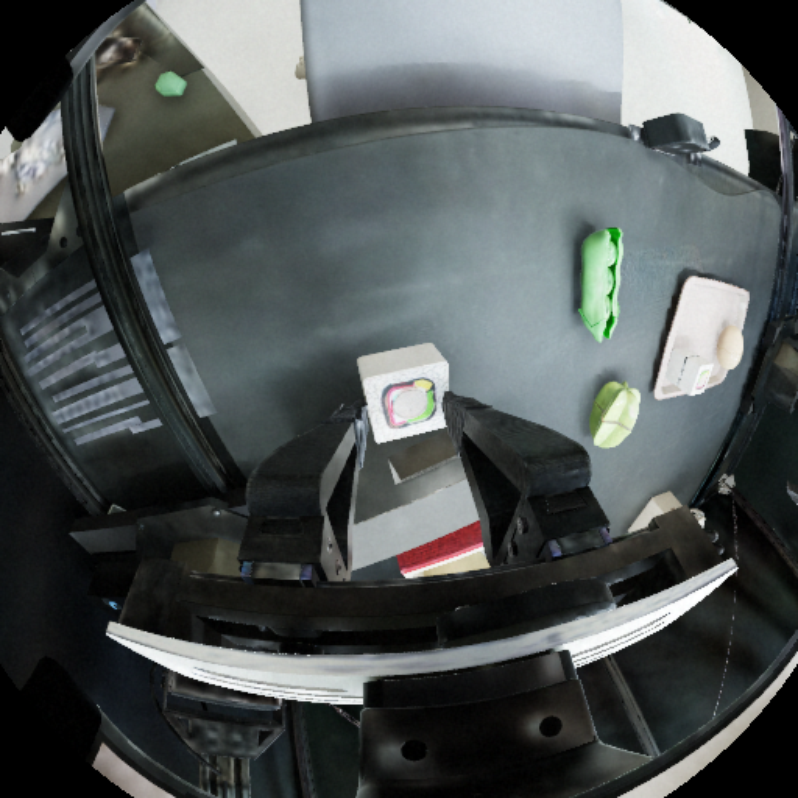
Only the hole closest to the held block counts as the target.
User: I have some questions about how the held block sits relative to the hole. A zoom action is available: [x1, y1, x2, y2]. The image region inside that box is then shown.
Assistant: [300, 310, 530, 540]
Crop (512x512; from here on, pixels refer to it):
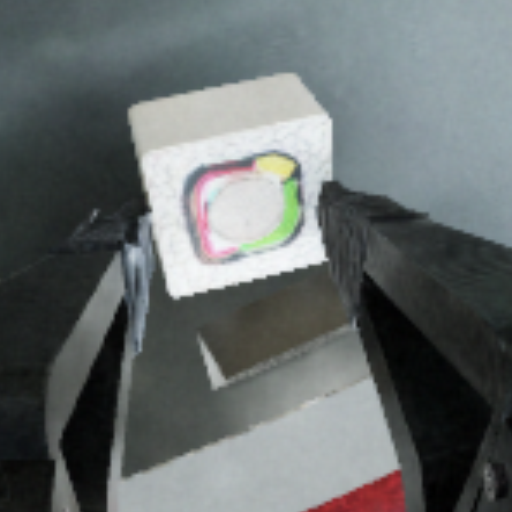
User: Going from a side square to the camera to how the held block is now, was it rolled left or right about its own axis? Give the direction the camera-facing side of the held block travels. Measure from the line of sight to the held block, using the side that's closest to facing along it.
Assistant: Right
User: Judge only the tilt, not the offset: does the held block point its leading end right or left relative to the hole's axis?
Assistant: Left
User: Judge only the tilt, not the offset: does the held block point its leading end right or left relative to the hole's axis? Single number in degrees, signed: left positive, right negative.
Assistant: +14
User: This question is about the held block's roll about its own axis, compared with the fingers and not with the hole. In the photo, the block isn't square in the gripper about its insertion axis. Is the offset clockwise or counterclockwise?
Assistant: Counterclockwise
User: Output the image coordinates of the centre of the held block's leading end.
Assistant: (241, 251)
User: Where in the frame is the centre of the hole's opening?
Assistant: (275, 326)
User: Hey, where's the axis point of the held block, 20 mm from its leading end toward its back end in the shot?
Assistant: (233, 177)
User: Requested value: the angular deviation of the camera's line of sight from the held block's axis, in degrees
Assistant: 51
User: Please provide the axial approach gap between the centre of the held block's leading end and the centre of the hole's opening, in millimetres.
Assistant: 26
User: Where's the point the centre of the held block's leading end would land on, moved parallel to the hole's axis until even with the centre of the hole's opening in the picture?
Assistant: (276, 326)
